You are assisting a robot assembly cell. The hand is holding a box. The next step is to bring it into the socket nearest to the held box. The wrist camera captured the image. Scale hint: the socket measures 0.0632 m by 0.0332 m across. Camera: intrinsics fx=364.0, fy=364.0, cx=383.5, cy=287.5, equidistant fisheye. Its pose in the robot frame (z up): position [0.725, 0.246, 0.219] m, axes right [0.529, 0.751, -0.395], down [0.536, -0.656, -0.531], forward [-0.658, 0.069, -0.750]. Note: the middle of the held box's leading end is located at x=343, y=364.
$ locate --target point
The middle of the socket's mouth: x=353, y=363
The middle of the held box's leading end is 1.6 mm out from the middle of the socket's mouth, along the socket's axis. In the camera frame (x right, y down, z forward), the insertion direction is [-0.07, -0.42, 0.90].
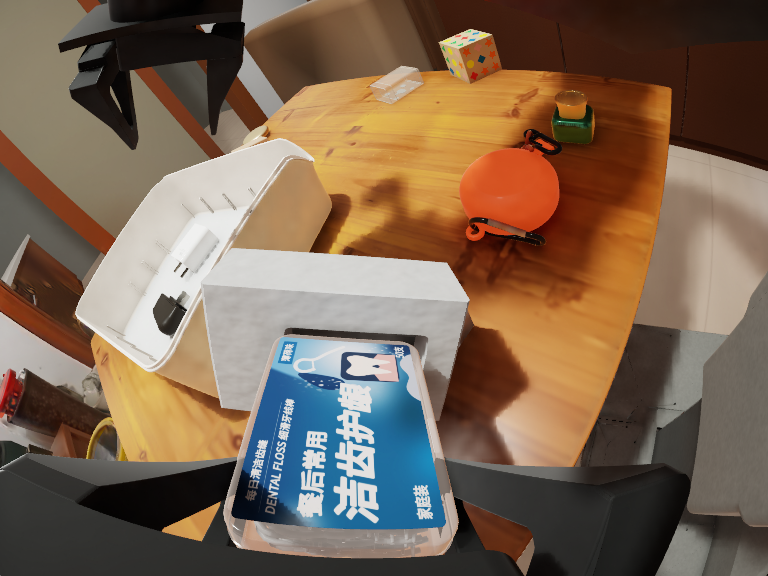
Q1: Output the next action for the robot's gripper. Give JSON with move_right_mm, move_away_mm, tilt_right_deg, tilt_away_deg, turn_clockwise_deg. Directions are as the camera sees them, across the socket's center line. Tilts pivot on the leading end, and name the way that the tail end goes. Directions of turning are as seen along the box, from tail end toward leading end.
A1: {"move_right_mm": 4.2, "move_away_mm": 0.6, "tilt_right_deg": 0, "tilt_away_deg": 0, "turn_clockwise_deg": 0}

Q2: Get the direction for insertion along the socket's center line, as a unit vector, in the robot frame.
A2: [-0.86, 0.29, -0.43]

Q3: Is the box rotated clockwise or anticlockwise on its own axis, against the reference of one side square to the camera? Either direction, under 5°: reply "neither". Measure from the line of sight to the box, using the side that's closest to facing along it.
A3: neither

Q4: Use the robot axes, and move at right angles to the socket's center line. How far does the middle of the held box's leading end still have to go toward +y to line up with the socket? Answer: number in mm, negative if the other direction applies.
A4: +2.7

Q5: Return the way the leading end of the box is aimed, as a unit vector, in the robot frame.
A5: [-0.86, 0.29, -0.42]
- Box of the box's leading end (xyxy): [284, 331, 407, 392]
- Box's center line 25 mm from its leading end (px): x=342, y=403
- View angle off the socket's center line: 37°
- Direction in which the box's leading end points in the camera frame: [-0.07, -0.43, 0.90]
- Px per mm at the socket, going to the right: 2.3
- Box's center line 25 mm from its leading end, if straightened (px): x=342, y=403
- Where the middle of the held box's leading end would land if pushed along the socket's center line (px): x=344, y=362
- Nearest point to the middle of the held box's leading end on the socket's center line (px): x=353, y=365
